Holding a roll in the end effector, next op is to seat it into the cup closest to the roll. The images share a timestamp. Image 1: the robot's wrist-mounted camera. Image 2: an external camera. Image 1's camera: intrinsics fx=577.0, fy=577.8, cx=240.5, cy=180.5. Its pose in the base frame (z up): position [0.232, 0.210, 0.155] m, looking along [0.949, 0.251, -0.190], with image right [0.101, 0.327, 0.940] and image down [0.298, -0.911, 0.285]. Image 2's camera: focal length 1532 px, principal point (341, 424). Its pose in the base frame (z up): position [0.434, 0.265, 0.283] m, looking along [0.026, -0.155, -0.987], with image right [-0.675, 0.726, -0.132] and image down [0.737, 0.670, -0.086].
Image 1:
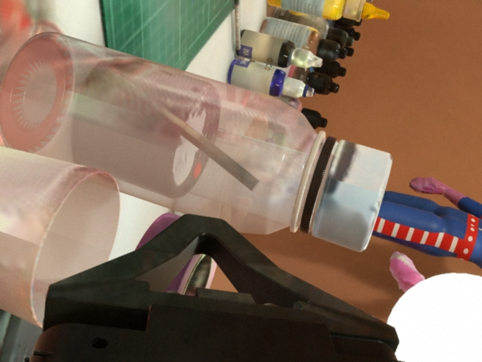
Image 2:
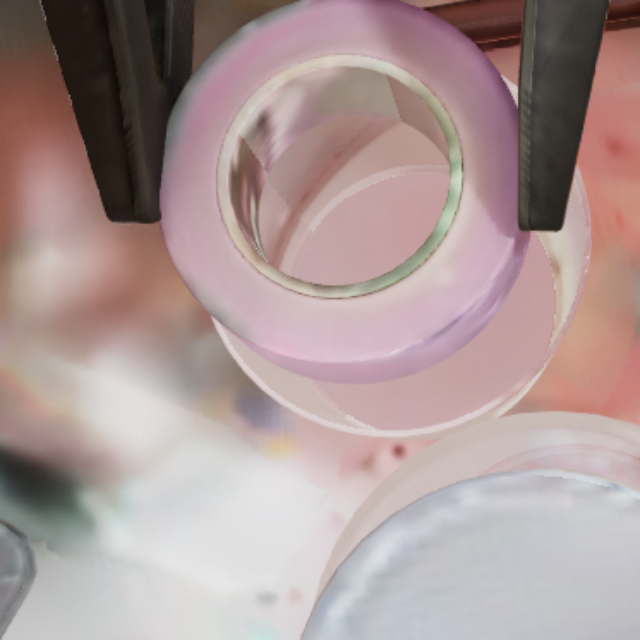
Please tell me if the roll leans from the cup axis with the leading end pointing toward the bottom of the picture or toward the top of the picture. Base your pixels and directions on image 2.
Down

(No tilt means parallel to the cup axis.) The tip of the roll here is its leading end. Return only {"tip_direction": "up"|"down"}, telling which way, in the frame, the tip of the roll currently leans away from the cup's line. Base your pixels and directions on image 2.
{"tip_direction": "down"}

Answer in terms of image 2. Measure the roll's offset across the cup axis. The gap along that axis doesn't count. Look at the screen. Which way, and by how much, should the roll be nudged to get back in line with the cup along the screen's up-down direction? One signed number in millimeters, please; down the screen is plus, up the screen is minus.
-2 mm

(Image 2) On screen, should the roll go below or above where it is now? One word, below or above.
above

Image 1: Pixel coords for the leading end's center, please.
(147, 273)

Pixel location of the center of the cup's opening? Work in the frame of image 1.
(80, 249)

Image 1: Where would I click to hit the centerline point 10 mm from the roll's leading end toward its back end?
(175, 283)

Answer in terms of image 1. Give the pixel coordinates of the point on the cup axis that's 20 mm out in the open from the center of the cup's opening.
(135, 268)

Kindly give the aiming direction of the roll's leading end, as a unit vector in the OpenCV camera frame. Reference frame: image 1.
[-0.93, -0.31, 0.21]

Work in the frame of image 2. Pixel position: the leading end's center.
(358, 213)

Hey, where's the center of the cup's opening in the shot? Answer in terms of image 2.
(390, 239)

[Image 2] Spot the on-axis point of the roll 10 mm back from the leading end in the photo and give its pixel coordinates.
(347, 191)

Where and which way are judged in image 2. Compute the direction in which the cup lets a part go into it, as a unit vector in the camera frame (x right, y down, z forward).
[0.13, 0.09, 0.99]

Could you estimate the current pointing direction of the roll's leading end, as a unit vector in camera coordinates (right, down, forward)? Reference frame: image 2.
[0.15, 0.12, 0.98]

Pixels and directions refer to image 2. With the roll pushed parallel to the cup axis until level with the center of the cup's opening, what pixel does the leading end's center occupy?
(379, 252)

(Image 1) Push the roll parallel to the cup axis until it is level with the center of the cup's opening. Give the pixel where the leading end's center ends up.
(83, 250)
